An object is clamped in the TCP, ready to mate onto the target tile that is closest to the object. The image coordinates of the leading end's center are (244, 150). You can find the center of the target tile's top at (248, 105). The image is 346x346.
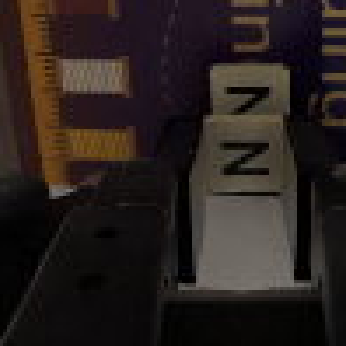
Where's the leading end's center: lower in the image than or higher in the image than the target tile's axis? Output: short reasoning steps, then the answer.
Leading end at (244, 150), target tile at (248, 105)
Gap along the axis ≈ 5.4 mm
Pushed straight on, it lands at (249, 143)
Its miss has a component of 37.7 px toward the bottom of the picture
Scale that way ≈ 3.87 px/mm
Offset = 37.7 / 3.87 = 9.7 mm
Answer: Lower

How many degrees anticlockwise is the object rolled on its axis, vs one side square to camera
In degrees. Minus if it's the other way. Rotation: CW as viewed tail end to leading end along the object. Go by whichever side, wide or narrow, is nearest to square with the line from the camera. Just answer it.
-1

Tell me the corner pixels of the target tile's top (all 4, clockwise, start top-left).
(208, 66), (287, 66), (288, 143), (212, 142)

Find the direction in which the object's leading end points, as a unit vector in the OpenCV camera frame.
[-0.05, -0.45, 0.89]

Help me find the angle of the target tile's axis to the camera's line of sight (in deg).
18°

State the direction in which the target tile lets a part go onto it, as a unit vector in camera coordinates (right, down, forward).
[0.16, -0.28, 0.95]
